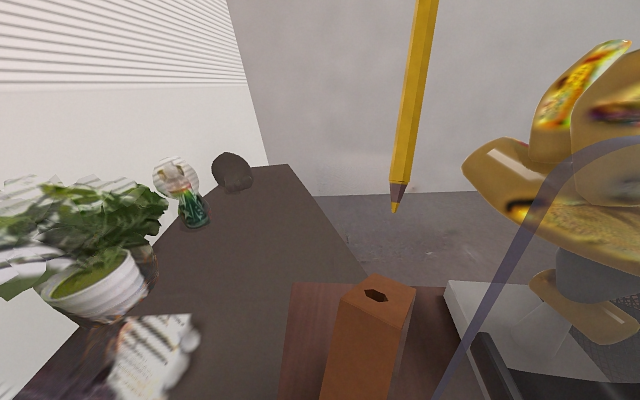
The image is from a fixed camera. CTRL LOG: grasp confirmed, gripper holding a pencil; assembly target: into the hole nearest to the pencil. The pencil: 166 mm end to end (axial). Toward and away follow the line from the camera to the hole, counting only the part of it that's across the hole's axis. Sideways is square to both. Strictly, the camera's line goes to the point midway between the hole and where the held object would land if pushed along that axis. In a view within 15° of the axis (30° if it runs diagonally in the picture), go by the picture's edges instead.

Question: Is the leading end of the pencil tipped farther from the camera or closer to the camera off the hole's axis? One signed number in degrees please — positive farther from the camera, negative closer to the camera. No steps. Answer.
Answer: 6
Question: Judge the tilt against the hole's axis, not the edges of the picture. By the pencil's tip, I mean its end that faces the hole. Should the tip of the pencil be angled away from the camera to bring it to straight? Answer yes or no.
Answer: no
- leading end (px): (393, 212)
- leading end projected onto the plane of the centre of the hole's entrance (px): (376, 291)
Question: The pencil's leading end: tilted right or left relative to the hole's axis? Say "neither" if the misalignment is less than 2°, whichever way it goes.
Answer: right
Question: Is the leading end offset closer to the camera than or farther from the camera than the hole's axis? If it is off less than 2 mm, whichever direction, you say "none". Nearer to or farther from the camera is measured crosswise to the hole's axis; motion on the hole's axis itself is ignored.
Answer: farther
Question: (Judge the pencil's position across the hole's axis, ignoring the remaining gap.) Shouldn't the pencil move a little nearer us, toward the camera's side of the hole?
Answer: Yes
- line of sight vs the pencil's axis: 83°
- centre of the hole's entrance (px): (375, 295)
